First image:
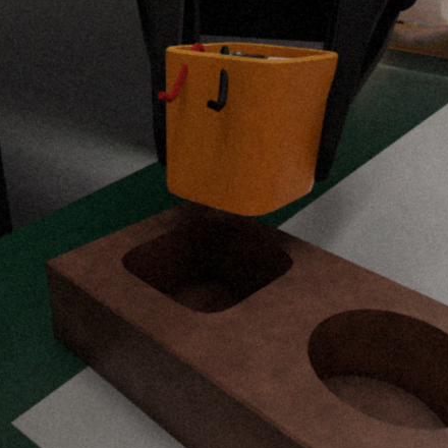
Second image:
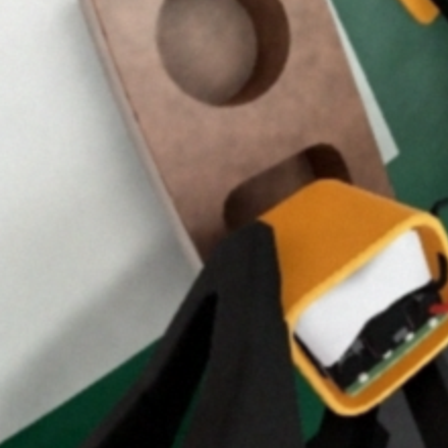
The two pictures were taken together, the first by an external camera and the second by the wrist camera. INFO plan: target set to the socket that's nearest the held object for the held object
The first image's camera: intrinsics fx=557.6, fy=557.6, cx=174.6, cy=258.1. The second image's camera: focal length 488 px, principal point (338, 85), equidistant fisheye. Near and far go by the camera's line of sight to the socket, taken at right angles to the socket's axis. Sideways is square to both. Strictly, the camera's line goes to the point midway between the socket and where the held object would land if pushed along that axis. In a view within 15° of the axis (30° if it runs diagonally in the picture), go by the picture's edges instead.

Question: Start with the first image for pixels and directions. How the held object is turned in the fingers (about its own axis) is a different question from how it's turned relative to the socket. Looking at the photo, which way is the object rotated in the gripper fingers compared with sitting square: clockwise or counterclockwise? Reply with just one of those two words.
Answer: clockwise
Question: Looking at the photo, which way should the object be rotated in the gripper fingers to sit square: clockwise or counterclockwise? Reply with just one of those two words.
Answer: counterclockwise
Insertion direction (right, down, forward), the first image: [-0.02, 0.84, 0.54]
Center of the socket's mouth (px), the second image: (301, 223)
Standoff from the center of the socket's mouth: 17 mm
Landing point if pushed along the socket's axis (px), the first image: (234, 248)
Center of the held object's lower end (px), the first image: (240, 191)
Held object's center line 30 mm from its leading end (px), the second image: (376, 313)
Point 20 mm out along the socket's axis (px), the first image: (212, 190)
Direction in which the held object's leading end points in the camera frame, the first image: [-0.04, 0.90, 0.43]
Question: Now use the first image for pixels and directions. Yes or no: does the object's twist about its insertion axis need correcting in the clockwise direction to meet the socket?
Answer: Yes
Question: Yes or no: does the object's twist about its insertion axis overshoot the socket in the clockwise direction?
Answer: No
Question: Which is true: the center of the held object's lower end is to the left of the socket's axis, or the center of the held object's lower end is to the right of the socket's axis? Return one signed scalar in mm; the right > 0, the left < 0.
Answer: 7
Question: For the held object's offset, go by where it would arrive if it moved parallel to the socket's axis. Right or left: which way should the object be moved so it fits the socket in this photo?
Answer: left
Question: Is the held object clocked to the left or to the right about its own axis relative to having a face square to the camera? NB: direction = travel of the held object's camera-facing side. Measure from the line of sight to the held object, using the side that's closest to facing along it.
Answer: Left
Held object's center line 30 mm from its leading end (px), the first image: (251, 68)
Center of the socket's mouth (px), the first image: (207, 260)
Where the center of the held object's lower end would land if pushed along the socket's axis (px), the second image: (269, 237)
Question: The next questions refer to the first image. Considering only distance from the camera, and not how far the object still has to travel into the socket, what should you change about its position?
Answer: Move it closer to the camera
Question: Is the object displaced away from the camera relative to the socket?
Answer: Yes
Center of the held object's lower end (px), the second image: (302, 254)
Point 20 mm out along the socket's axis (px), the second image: (343, 240)
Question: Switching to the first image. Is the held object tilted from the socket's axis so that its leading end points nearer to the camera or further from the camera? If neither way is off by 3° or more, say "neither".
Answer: Nearer
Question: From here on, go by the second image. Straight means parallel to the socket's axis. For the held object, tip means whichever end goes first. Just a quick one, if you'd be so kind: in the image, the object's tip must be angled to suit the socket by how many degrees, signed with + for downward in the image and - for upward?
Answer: +7°
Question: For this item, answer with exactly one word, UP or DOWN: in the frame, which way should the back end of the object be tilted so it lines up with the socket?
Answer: UP
